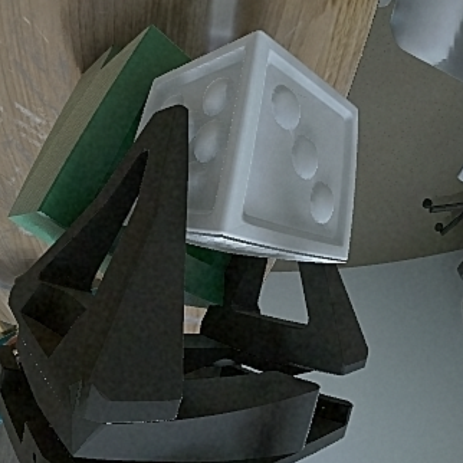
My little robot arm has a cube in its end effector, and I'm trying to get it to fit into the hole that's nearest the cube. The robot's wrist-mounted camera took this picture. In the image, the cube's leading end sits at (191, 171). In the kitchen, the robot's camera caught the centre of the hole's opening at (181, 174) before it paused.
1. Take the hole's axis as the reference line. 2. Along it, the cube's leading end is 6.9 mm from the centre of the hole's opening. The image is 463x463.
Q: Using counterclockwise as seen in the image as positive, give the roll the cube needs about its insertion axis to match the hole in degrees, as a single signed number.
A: -13

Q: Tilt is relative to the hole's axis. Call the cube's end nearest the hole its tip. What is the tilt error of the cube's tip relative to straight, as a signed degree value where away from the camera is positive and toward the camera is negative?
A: +4°

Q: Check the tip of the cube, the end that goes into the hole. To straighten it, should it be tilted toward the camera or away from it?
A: Toward the camera

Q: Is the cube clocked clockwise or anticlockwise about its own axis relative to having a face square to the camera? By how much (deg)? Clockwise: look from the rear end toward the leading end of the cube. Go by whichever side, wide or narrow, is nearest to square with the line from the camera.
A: 23 degrees clockwise

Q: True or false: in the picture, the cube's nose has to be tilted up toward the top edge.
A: False
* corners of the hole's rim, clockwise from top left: (154, 82), (244, 154), (212, 266), (92, 199)
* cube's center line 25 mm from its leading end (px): (238, 166)
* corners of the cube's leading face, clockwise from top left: (153, 78), (251, 132), (228, 252), (109, 220)
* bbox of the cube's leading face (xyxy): [109, 78, 251, 252]
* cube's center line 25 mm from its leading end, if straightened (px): (238, 156)
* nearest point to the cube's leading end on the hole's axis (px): (192, 171)
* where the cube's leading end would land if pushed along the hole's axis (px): (180, 174)
